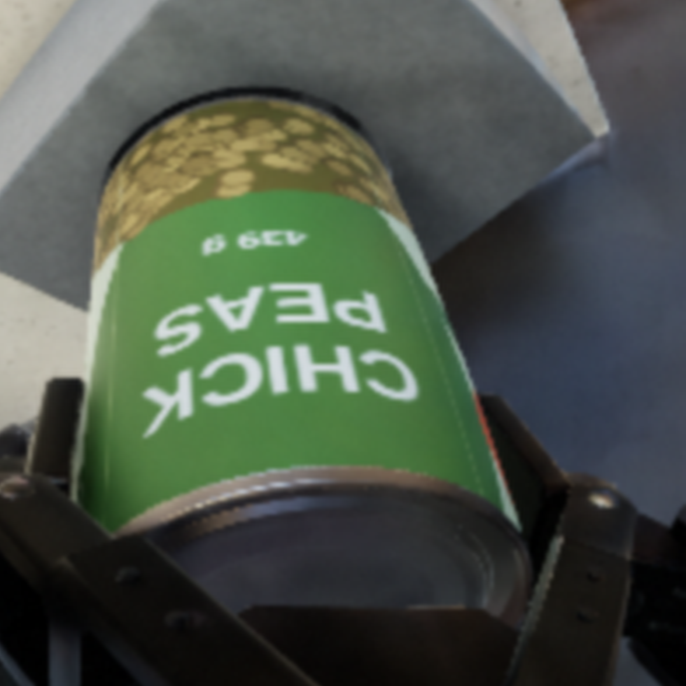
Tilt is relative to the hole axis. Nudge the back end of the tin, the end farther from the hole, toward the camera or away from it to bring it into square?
Away from it
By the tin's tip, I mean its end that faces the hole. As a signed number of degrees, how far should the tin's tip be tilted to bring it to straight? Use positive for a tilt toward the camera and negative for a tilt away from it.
+8°
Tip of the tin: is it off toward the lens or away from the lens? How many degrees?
Away from the lens, 8°
